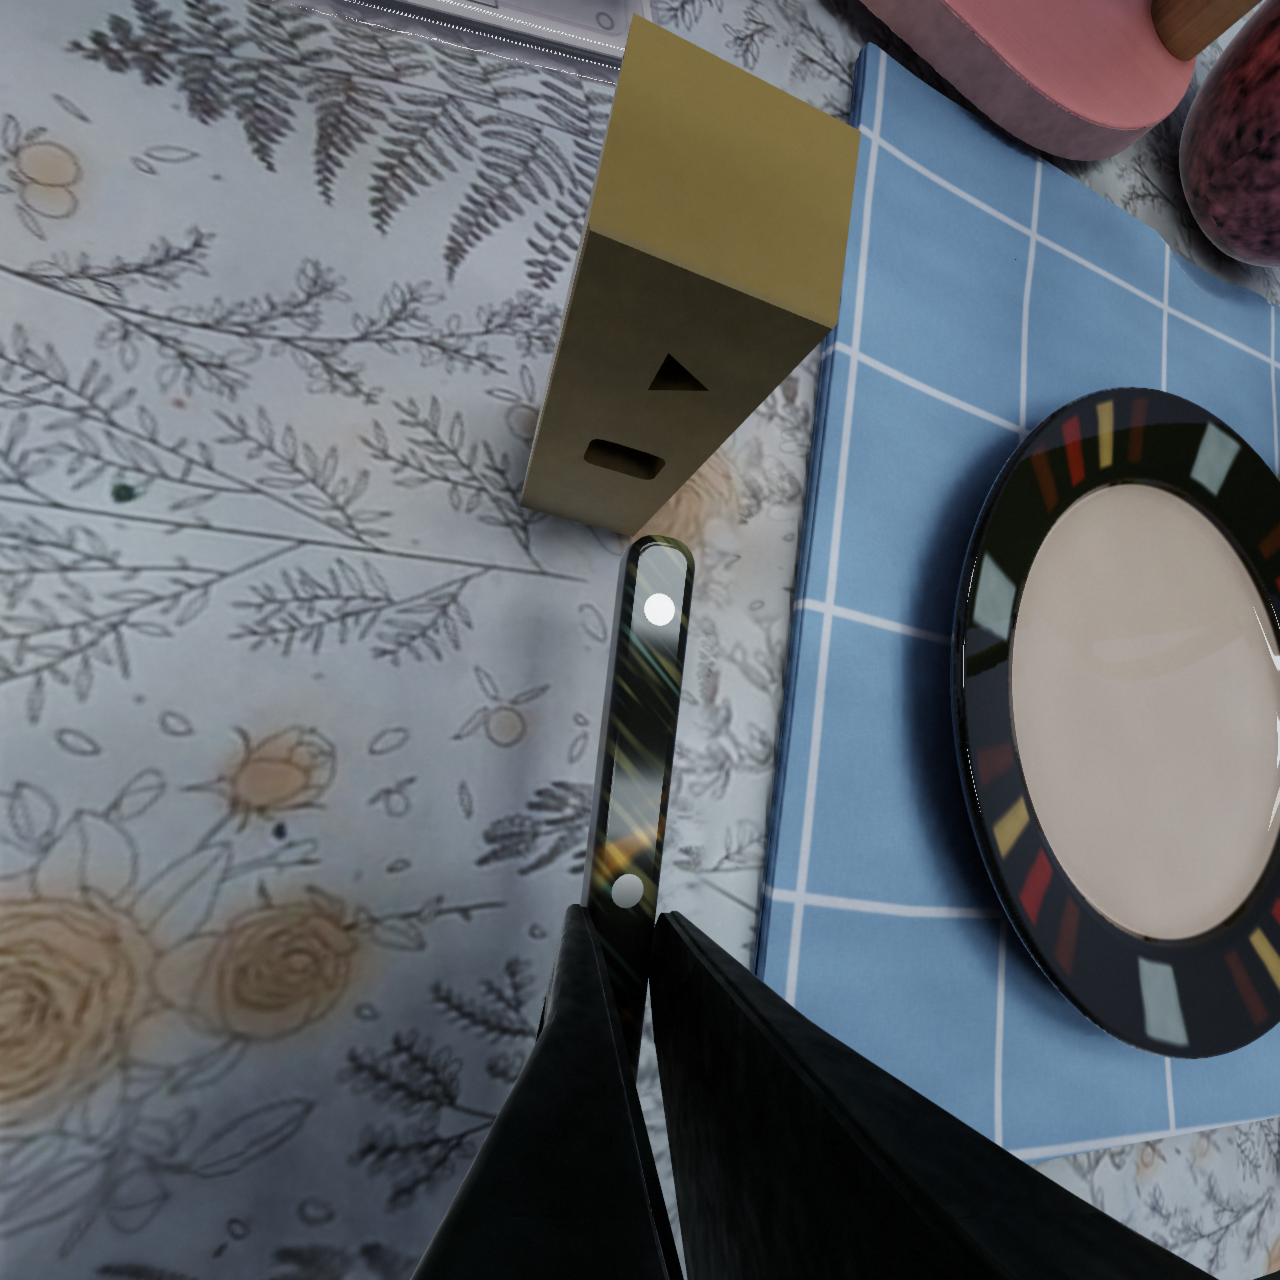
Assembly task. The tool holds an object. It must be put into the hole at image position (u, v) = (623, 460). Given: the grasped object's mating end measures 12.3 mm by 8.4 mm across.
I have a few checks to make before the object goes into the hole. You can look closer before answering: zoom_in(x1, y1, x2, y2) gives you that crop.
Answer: zoom_in(410, 350, 970, 910)
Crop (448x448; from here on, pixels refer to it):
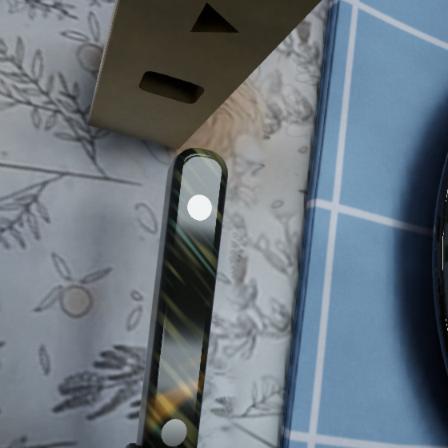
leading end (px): [199, 151]
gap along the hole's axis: 17 mm
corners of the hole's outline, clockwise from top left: [146, 68], [207, 87], [193, 105], [137, 88]
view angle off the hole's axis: 63°
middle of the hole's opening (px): [171, 88]
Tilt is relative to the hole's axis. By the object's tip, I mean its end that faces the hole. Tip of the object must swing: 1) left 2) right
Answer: 2
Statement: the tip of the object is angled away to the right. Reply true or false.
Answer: false
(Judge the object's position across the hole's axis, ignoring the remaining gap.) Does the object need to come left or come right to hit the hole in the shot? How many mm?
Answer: Left, 9 mm
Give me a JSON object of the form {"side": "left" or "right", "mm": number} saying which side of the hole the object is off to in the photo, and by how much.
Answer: {"side": "right", "mm": 9}
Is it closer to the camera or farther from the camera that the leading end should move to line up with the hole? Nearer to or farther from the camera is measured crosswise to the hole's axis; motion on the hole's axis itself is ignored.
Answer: farther
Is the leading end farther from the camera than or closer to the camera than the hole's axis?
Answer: closer
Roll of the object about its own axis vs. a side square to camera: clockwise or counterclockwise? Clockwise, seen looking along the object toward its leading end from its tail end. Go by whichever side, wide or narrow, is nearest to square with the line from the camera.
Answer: clockwise
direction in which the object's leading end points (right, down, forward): [0.11, -0.99, 0.09]
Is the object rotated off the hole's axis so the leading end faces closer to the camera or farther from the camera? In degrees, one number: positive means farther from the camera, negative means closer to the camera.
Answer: -4
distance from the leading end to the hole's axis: 11 mm
